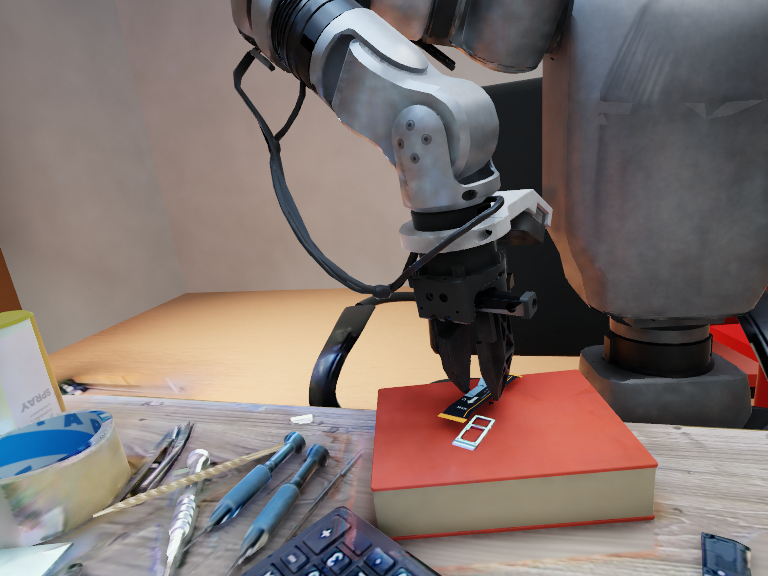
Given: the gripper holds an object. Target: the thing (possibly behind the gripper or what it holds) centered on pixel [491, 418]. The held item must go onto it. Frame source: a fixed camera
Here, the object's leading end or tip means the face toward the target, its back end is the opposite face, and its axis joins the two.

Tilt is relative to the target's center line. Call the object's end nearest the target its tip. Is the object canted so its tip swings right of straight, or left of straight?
Left
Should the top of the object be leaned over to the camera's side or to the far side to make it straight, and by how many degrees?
To the camera's side, 5 degrees.
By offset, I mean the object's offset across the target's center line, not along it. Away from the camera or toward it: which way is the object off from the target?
away
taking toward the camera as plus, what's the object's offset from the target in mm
-20.9 mm
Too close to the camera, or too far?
Too far.
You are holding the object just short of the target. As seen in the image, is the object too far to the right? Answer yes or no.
No
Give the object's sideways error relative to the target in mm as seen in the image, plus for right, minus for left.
-4.0 mm
